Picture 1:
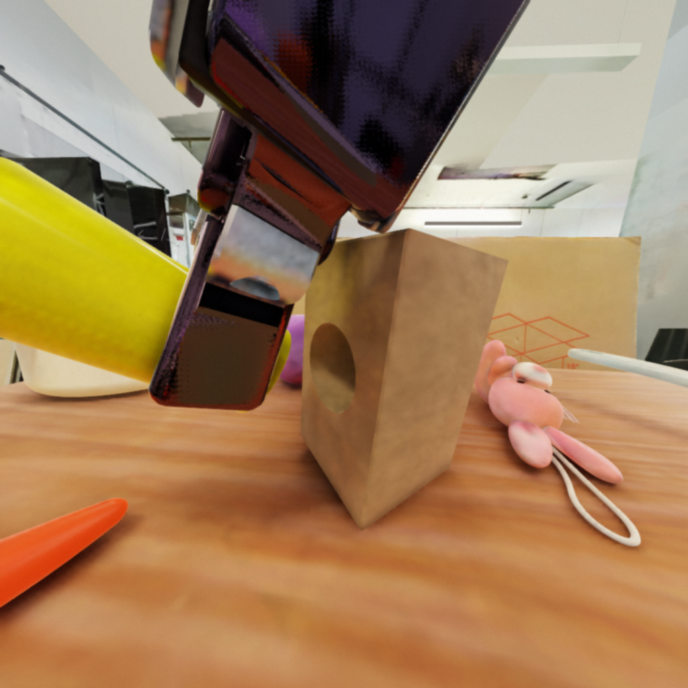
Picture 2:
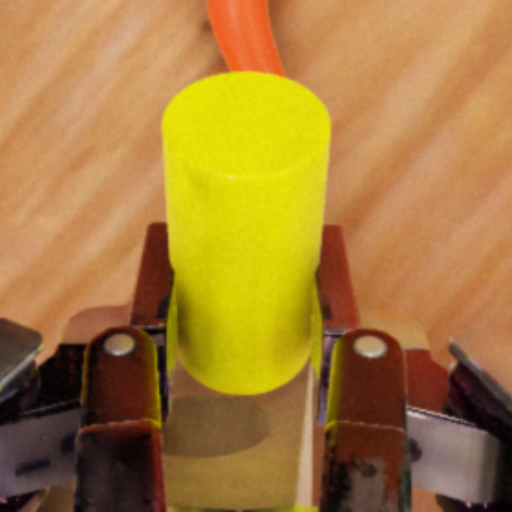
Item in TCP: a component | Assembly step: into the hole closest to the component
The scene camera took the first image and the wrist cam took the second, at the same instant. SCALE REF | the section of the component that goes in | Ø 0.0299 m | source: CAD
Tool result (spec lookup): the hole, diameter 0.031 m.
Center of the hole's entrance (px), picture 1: x=328, y=367
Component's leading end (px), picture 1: x=263, y=368
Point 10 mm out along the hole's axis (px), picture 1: x=301, y=372
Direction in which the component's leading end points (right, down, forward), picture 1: [0.68, 0.48, 0.56]
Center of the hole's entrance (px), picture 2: x=200, y=424
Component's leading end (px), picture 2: x=243, y=335
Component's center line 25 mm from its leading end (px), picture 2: x=244, y=255
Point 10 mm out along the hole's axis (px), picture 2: x=200, y=378
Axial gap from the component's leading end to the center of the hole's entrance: 19.5 mm
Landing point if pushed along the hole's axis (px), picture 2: x=243, y=424
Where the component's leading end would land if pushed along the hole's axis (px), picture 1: x=316, y=360
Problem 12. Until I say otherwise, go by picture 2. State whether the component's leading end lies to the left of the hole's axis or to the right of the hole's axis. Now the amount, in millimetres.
9.2 mm right
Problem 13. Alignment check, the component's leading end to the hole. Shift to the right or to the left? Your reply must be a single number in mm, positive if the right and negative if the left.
-9.2
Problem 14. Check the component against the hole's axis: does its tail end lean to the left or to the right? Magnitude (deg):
0.4° left
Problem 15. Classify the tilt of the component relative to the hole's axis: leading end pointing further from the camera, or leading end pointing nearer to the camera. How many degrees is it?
34.1° further
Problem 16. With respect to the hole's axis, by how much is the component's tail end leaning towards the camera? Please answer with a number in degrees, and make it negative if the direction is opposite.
34.1
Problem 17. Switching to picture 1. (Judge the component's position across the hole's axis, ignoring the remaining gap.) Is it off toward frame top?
Yes
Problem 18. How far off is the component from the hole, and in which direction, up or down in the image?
3.2 mm up
